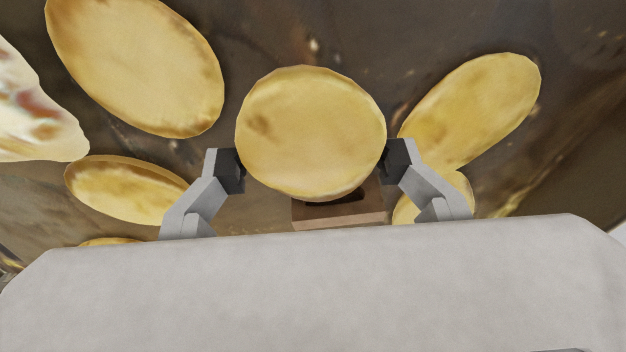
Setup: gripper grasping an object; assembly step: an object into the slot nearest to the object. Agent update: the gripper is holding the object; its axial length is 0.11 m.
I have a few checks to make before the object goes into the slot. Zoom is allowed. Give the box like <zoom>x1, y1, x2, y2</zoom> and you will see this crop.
<zoom>210, 10, 520, 320</zoom>
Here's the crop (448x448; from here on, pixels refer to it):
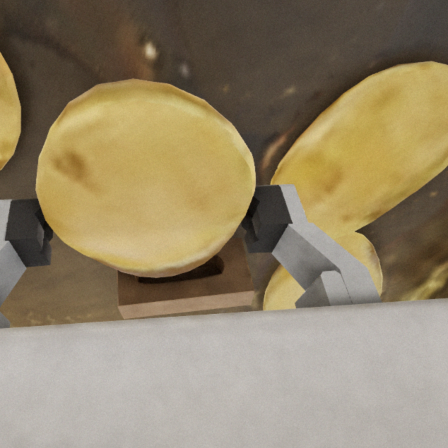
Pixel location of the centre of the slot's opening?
(178, 269)
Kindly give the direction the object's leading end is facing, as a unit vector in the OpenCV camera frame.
[0.11, 0.43, 0.90]
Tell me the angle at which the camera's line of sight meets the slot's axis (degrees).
27
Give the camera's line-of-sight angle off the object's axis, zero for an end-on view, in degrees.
21
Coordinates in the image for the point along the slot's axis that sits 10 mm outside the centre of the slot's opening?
(177, 259)
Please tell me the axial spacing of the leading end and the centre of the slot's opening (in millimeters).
1
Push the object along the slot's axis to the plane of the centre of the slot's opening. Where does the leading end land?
(164, 272)
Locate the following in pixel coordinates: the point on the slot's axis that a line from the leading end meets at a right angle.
(178, 268)
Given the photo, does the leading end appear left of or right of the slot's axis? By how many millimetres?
7 mm left
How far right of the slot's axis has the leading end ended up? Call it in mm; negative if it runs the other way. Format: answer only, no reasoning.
-7
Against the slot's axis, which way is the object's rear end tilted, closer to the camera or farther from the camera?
Closer
